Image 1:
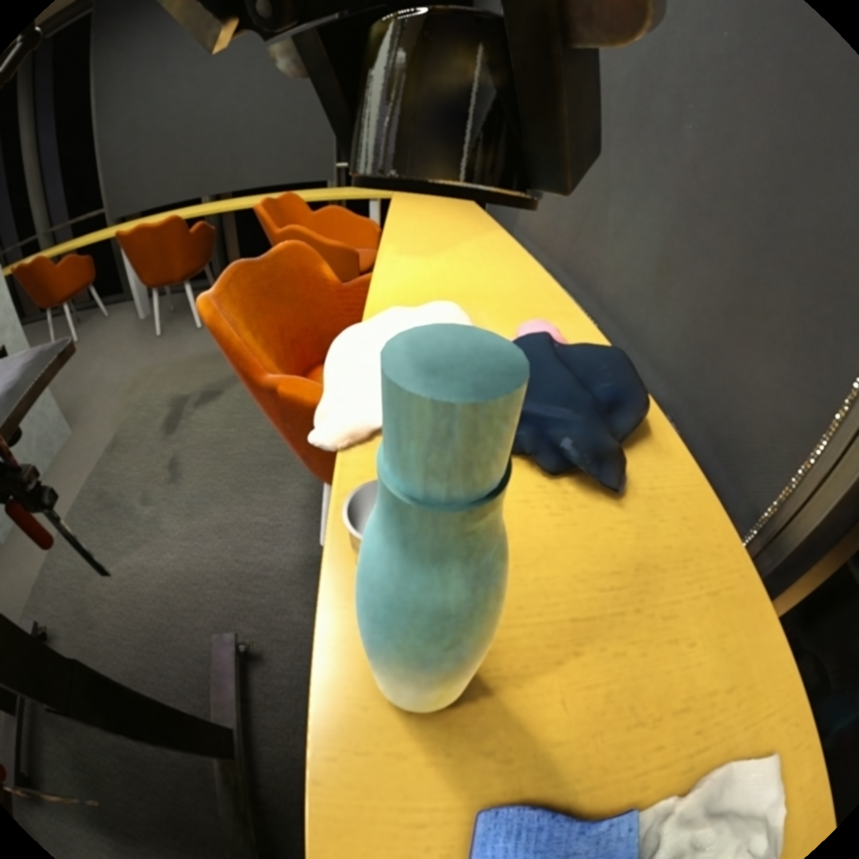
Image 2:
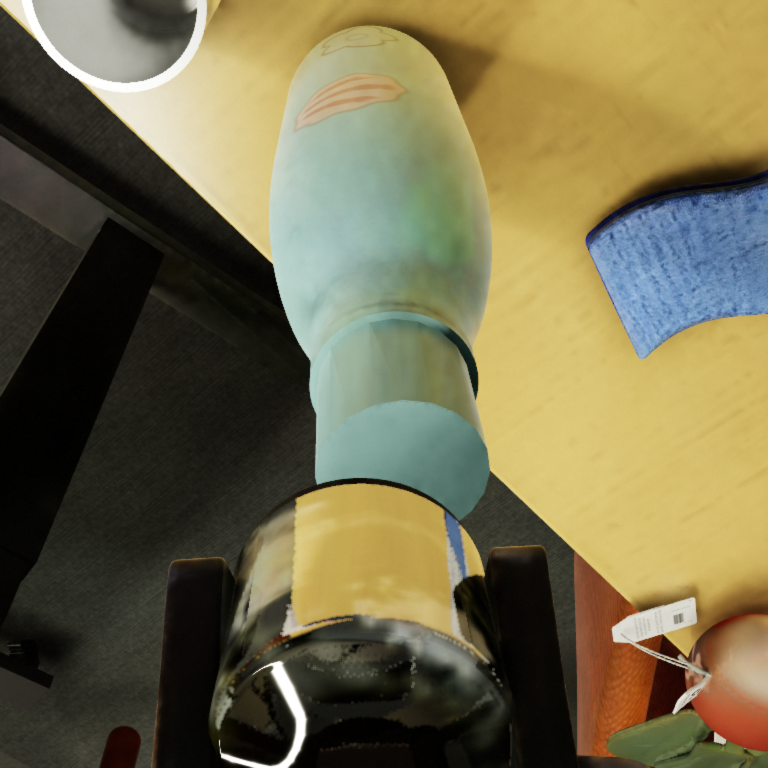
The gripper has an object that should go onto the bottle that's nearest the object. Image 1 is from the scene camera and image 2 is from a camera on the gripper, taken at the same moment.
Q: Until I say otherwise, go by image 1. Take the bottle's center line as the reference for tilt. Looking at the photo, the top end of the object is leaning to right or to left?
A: right
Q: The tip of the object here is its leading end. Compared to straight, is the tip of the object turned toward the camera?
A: Yes
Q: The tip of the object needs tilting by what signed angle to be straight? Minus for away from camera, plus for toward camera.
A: -4°
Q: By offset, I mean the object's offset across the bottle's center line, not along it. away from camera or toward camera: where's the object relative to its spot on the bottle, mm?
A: away from camera, 8 mm
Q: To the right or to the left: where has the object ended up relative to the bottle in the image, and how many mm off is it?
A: To the left, 5 mm
